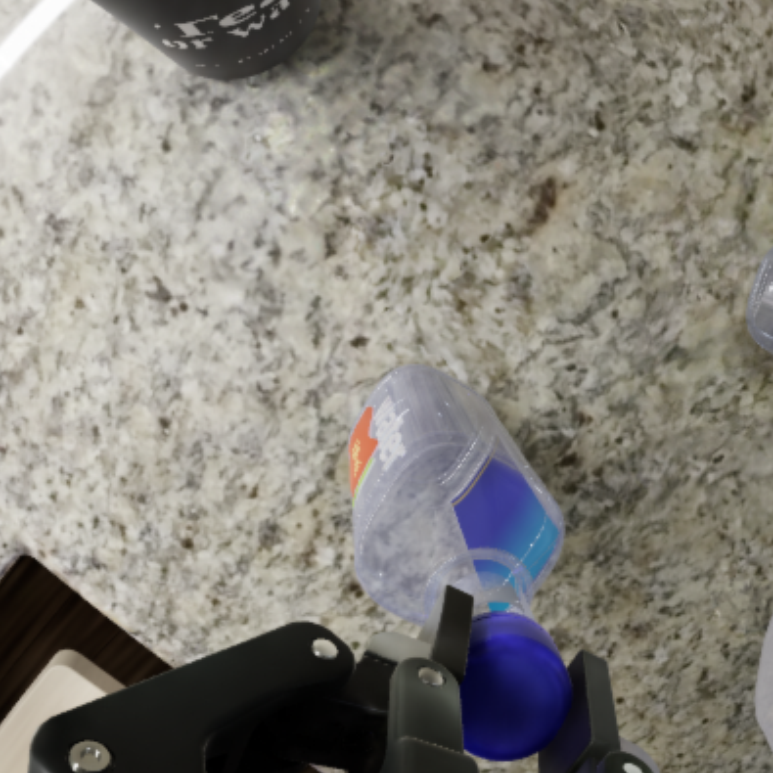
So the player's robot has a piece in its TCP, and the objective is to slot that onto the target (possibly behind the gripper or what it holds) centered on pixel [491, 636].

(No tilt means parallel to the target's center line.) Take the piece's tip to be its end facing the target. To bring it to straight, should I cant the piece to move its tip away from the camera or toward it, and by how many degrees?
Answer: Tip toward the camera, 19°
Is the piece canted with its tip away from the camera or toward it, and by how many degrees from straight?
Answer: Tip away from the camera, 19°
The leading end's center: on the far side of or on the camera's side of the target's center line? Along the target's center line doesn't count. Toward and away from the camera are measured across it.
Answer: Camera's side
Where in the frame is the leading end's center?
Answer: (498, 671)
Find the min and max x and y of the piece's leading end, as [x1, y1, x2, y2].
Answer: [435, 610, 560, 728]
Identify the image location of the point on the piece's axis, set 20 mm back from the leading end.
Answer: (506, 701)
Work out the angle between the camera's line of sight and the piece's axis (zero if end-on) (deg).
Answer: 20°
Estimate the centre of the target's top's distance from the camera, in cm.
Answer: 19.5 cm
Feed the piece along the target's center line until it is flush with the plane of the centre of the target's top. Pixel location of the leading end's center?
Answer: (483, 626)
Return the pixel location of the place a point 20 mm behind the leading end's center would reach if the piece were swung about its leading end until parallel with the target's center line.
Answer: (515, 725)
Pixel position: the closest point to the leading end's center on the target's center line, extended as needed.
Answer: (506, 681)
